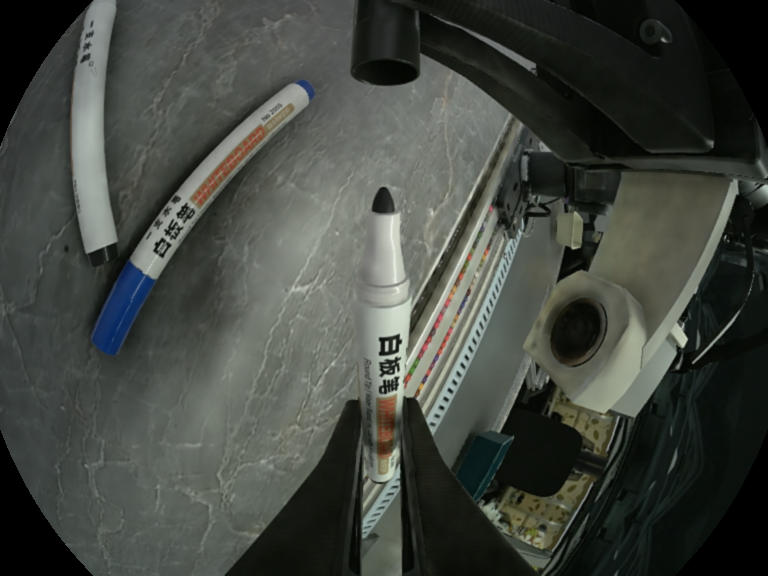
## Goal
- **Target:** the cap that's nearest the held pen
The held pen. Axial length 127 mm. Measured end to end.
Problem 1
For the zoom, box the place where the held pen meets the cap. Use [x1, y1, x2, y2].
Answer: [270, 20, 620, 370]
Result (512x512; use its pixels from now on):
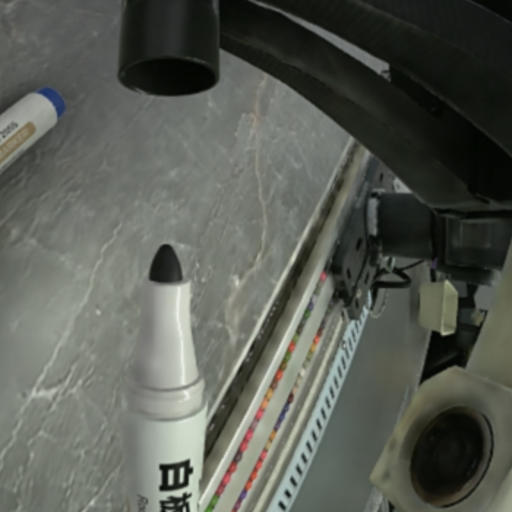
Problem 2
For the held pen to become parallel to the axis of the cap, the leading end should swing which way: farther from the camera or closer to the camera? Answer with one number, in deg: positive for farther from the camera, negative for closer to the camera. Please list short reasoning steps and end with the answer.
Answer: If it were straight, the held pen would be seen about 87° from end-on
It's seen about 100° from end-on
Its tail end leans 100 - 87 = 13° farther from the camera, so its leading end points closer to the camera
Answer: 13
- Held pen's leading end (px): (166,243)
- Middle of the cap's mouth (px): (168,78)
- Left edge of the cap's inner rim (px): (123,79)
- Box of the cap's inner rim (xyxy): [123, 59, 213, 94]
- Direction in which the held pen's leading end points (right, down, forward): [0.01, -0.86, -0.50]
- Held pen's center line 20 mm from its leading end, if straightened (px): (163,387)
